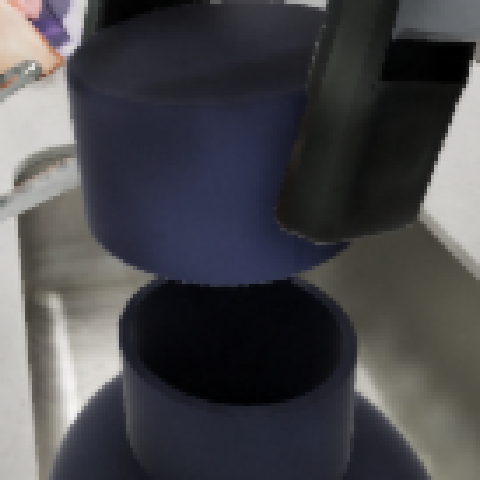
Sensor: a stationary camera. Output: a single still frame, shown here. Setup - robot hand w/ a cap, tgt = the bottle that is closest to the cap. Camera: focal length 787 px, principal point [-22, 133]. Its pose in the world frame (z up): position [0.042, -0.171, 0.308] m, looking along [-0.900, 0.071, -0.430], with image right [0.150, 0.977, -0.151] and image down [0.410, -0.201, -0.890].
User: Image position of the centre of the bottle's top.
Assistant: [232, 329]
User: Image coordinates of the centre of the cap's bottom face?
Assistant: [218, 205]
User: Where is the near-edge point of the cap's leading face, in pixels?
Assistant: [219, 289]
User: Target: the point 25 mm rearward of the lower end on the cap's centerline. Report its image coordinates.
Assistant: [210, 59]
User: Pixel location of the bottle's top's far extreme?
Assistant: [230, 261]
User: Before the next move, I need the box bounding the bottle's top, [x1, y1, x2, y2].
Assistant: [118, 262, 358, 416]
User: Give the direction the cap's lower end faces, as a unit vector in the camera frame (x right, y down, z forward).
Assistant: [0.18, 0.89, 0.43]
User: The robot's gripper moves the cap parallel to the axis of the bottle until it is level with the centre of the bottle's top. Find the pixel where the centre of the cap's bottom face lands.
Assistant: [221, 300]
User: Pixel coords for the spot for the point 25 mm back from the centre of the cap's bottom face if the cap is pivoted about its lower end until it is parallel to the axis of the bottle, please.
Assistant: [215, 59]
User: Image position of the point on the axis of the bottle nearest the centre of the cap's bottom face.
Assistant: [231, 231]
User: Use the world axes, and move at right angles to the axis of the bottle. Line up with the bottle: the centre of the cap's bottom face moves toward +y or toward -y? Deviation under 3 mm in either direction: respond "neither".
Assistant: neither
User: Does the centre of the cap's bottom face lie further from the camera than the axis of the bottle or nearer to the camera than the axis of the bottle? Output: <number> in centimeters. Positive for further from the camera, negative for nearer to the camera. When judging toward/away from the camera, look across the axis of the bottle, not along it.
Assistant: 0.73
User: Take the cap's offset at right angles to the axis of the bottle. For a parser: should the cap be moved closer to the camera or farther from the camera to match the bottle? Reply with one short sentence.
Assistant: It should be moved closer to the camera.
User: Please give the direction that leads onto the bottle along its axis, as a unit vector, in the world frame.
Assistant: [0.00, 0.00, -1.00]
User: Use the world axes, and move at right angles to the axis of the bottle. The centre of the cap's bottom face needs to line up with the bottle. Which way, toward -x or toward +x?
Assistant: +x
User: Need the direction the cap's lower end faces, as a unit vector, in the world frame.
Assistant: [0.00, 0.03, -1.00]
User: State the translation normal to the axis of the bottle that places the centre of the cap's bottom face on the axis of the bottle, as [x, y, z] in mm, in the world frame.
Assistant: [7.4, -1.3, 0.0]
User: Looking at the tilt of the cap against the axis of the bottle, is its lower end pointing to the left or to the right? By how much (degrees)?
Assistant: right, 1 degree
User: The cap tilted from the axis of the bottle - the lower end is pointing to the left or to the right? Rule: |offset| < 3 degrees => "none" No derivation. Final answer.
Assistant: none
